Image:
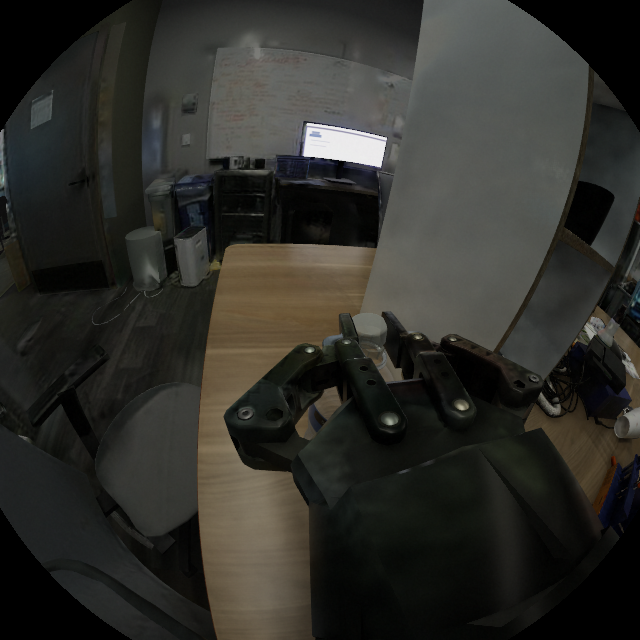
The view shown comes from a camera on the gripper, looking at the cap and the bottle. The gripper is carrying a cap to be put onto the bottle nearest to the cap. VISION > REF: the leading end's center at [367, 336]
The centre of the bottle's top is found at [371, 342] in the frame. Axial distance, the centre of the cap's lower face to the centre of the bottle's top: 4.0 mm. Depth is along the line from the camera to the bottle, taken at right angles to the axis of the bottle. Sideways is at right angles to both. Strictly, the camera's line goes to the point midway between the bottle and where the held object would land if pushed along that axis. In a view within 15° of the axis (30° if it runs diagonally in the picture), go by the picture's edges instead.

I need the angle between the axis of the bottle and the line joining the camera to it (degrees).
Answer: 51.2
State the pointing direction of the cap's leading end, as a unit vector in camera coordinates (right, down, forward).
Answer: [0.04, 0.82, 0.57]
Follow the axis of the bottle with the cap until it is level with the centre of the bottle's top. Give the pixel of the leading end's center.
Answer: [365, 341]
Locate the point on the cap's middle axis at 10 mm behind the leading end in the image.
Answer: [368, 324]
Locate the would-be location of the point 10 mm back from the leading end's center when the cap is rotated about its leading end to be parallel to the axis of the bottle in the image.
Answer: [371, 324]
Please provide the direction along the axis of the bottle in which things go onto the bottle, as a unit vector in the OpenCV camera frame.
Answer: [-0.14, 0.79, 0.60]
